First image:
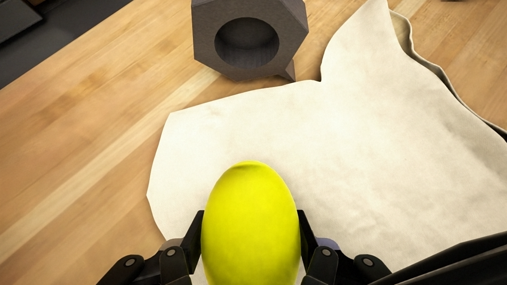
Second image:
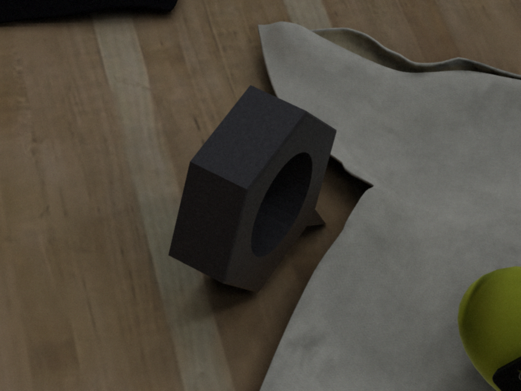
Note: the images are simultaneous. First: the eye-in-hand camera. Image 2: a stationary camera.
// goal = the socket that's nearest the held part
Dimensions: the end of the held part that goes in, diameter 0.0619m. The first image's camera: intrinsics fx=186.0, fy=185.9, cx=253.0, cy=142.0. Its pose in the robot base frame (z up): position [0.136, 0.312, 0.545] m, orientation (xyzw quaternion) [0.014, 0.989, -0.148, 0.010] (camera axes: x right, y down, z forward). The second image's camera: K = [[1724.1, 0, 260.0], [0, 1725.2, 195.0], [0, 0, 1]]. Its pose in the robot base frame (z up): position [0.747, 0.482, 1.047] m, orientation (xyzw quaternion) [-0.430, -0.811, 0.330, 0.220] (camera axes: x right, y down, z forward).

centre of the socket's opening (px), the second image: (282, 204)
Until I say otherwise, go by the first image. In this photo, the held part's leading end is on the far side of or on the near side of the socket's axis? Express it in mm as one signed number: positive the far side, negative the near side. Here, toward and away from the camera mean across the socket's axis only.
0
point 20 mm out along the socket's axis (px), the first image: (247, 64)
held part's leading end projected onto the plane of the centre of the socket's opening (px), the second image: (282, 205)
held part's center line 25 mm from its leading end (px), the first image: (250, 192)
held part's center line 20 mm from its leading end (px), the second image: (497, 313)
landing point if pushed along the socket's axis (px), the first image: (247, 47)
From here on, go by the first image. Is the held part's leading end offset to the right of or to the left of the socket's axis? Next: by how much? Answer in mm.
0 mm
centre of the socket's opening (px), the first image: (247, 47)
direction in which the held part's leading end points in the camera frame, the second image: [-0.83, -0.48, 0.27]
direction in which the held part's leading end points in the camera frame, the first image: [-0.03, -0.98, 0.20]
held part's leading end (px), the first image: (249, 160)
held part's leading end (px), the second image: (464, 294)
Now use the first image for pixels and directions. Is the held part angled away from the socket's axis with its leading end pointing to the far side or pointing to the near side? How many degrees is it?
6 degrees to the near side
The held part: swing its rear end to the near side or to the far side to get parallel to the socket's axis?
near side
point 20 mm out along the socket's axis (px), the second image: (313, 220)
